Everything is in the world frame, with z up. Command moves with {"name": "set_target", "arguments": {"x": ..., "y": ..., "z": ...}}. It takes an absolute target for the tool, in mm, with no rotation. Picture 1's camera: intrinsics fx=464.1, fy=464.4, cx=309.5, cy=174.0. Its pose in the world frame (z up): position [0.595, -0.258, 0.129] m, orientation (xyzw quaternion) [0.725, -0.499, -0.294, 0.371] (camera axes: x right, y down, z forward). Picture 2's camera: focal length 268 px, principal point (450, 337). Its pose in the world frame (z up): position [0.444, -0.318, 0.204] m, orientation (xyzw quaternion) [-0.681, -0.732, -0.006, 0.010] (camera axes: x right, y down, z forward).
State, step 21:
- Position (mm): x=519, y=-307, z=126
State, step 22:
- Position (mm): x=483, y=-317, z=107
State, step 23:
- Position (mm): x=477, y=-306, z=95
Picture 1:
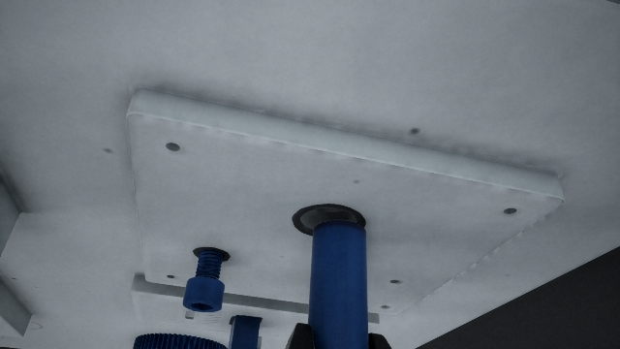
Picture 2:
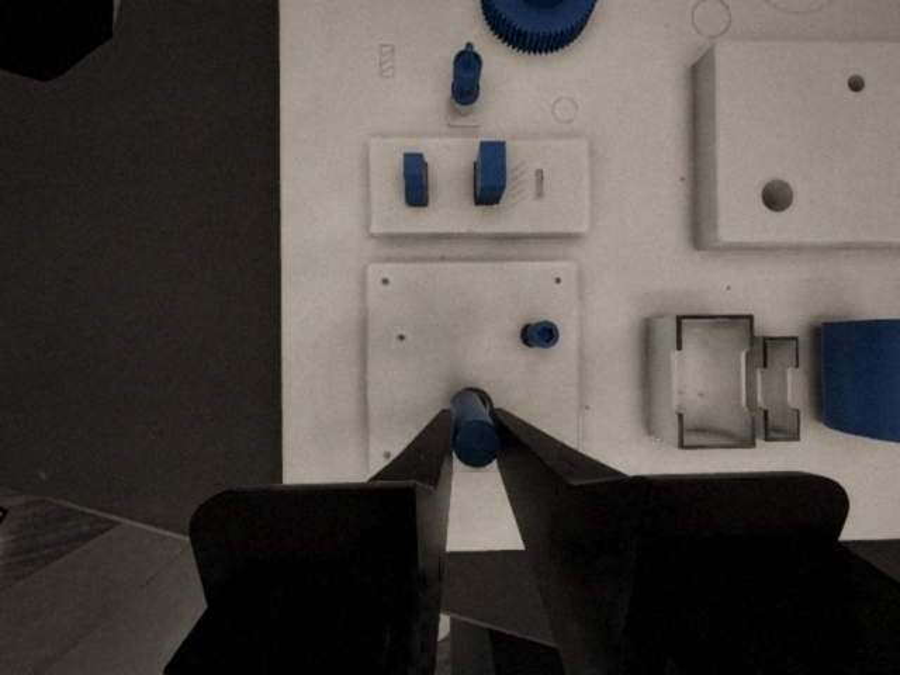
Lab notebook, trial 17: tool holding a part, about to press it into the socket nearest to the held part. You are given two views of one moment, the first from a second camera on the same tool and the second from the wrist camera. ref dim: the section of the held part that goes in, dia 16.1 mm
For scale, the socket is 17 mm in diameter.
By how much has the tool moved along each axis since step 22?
x=-6, y=11, z=-12

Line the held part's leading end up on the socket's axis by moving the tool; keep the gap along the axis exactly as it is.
{"name": "set_target", "arguments": {"x": 479, "y": -302, "z": 95}}
